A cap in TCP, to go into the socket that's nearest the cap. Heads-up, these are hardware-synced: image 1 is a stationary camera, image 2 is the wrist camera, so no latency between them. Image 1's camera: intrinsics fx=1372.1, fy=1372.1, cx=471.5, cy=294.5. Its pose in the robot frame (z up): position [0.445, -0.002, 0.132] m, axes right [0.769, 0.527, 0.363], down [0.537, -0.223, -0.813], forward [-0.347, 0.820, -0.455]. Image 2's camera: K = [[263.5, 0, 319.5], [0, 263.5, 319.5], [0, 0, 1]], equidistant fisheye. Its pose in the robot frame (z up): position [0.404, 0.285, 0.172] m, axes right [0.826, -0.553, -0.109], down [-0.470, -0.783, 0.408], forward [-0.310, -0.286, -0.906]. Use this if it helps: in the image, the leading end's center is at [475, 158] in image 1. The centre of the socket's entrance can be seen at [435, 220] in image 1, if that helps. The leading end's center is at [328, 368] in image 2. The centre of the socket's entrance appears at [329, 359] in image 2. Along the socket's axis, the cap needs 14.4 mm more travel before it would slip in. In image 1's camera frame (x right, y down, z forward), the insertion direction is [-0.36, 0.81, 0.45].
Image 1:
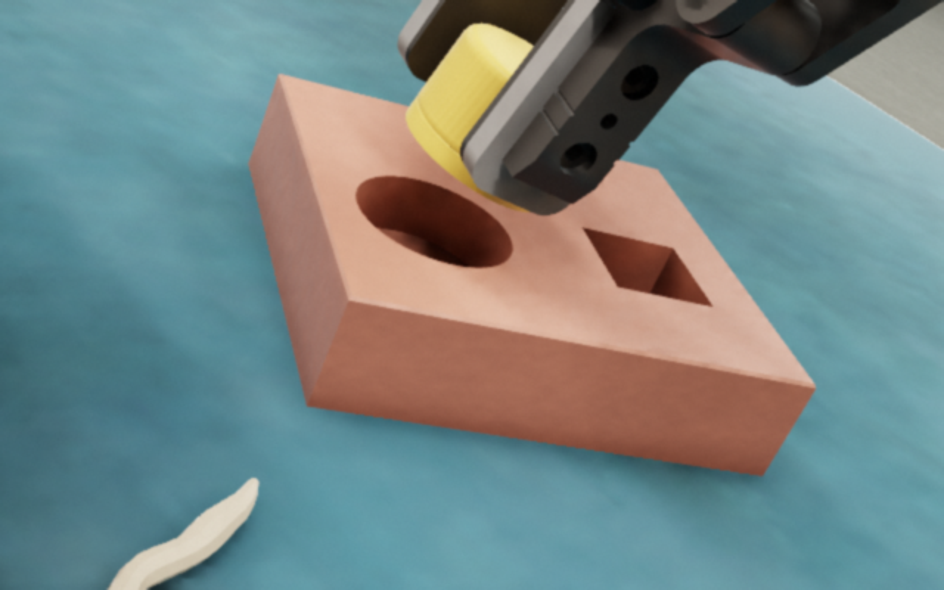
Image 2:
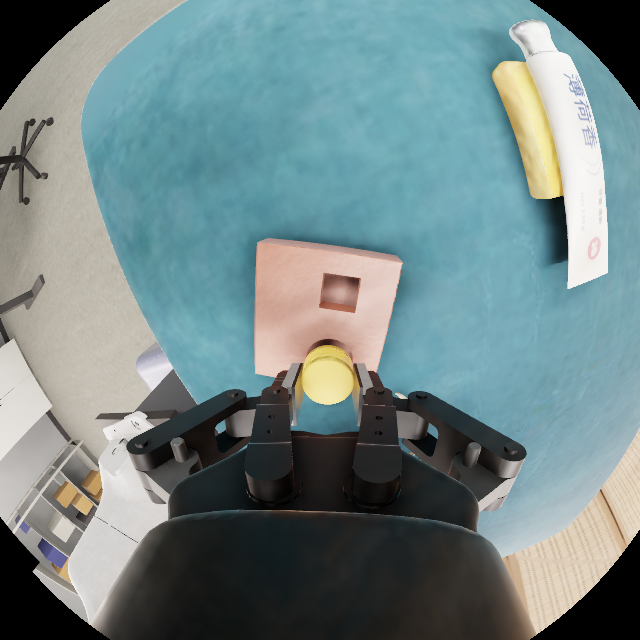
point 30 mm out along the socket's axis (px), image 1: [494, 79]
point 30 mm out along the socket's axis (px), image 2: [325, 387]
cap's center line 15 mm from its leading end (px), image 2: [327, 378]
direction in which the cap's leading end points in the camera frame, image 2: [0.04, -0.21, 0.98]
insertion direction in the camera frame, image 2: [0.11, -0.41, 0.91]
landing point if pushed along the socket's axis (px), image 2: [329, 356]
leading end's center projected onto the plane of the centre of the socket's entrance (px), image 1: [447, 223]
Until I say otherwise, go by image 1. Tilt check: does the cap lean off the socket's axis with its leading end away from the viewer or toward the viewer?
toward
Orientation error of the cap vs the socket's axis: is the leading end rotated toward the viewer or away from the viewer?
toward
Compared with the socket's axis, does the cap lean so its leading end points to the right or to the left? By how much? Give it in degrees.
12° left
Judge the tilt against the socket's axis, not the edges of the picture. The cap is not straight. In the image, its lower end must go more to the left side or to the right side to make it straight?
right
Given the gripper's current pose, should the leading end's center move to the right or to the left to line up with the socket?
left
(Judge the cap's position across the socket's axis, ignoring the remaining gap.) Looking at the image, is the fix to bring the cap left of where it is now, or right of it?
The fix is to bring it left.
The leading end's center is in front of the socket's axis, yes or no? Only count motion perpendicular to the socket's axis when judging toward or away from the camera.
no
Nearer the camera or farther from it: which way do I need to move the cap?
Nearer the camera.
